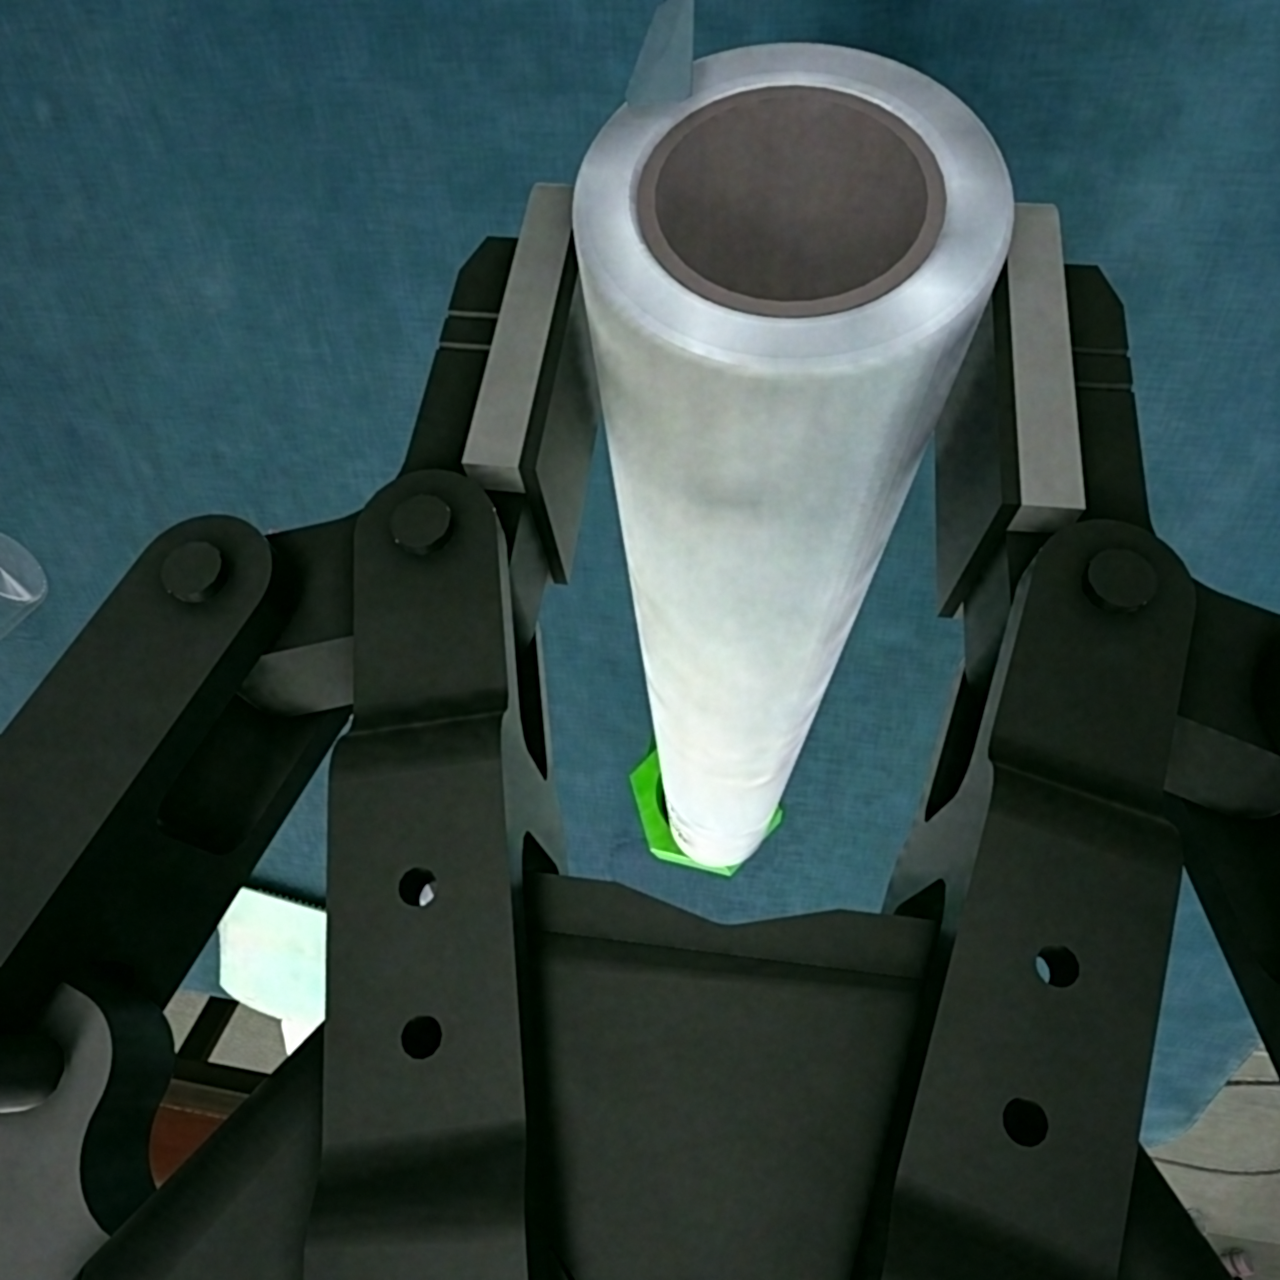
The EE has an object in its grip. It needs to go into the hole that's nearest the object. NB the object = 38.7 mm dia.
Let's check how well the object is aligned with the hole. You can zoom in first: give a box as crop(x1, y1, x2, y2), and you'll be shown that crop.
crop(560, 650, 860, 950)
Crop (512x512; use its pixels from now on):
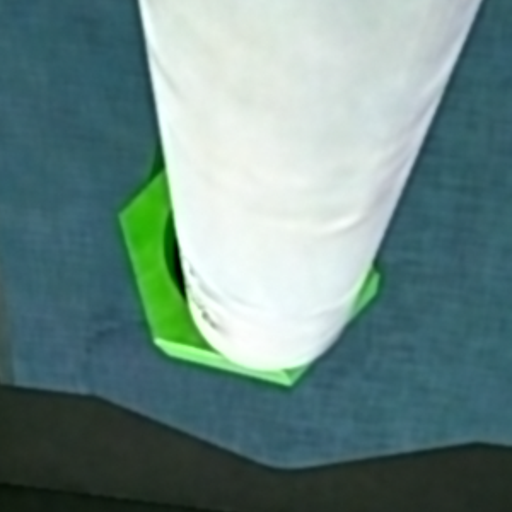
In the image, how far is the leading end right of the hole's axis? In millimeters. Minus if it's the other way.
5
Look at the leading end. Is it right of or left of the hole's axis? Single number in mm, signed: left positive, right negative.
-5
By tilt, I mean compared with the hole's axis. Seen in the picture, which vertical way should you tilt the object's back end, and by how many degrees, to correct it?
Down, 3°
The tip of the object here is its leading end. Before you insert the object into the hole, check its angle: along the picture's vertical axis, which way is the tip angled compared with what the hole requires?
Down
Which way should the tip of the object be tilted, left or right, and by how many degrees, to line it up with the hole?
Right, 4 degrees
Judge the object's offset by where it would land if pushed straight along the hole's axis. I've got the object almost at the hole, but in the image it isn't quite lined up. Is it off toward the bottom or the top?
bottom
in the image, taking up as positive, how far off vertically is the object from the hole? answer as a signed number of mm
-11 mm
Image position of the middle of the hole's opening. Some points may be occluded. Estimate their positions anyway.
x=246, y=243
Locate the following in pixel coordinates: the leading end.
x=270, y=286
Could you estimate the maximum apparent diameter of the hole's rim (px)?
168 px
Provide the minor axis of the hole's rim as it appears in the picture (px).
166 px
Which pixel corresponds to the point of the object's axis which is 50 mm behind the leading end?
x=275, y=241
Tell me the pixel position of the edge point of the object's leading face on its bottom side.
x=272, y=370
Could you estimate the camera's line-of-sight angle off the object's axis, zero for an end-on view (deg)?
10 deg
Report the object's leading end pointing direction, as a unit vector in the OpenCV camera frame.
[0.06, 0.36, 0.93]
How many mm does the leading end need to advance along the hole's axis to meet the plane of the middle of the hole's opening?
Can't tell exactly from nearly end-on: roughly 0 to 34 mm. A side view would settle it.
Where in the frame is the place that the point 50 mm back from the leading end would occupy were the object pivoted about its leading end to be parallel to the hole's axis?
x=259, y=253
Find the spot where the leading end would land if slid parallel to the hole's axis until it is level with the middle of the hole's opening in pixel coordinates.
x=270, y=288
